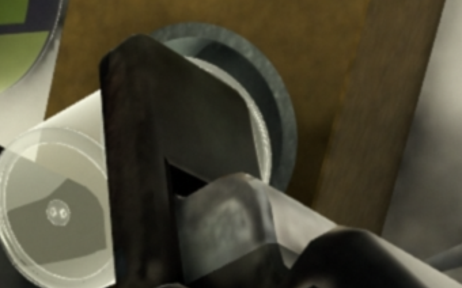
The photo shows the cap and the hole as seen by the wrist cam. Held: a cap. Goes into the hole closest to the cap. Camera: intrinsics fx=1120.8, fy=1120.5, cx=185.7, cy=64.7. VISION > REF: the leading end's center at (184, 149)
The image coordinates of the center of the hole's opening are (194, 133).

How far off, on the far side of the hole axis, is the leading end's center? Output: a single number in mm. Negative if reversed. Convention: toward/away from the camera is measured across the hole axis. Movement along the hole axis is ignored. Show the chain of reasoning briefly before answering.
Leading end at (184, 149), hole at (194, 133)
Gap along the axis ≈ 4.7 mm
Pushed straight in, it lands at (199, 145)
Its miss has a component of 2.1 px toward the camera
Scale that way ≈ 5.92 px/mm
Offset = 2.1 / 5.92 = 0.4 mm
Answer: -0.4
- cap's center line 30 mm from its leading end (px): (70, 206)
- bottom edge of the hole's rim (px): (219, 226)
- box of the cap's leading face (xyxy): [103, 55, 272, 240]
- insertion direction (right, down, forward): [0.47, -0.07, 0.88]
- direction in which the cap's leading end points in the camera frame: [0.46, -0.16, 0.87]
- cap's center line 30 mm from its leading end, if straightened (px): (67, 182)
